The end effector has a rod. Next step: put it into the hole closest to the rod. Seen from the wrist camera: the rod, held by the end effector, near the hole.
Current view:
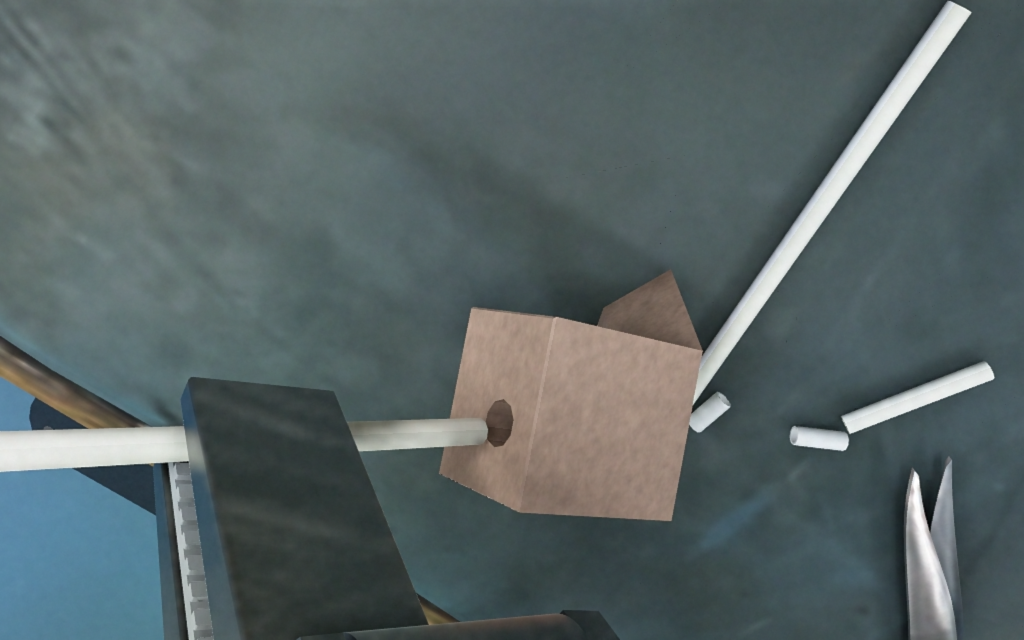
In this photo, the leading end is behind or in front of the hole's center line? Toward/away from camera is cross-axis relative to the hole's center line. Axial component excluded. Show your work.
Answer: Leading end at (479, 431), hole at (498, 423)
Gap along the axis ≈ 1.4 mm
Pushed straight in, it lands at (484, 431)
Its miss has a component of 12.7 px away from the viewer
Scale that way ≈ 2.83 px/mm
Offset = 12.7 / 2.83 = 4.5 mm
Answer: Behind
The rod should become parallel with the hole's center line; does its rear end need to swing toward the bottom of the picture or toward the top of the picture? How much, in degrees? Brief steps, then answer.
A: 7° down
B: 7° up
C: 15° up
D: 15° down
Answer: Leading end at (479, 431)
50 mm back along its center line: (234, 441)
If it were straight, that would be at (225, 400)
The difference has a component of 39.1 px toward the bottom of the picture
At about 6.32 px/mm, that's 39.1 / 6.32 = 6.2 mm
Its rear end leans asin(6.2 / 50) = 7° that way, so its leading end points toward the top of the picture
Answer: B
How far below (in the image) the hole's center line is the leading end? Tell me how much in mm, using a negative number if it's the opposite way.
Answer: 2.1
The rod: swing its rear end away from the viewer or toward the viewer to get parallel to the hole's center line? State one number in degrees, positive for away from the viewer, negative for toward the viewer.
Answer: 7
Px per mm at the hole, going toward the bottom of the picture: 5.2
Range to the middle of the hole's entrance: 15.9 cm
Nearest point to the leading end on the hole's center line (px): (493, 422)
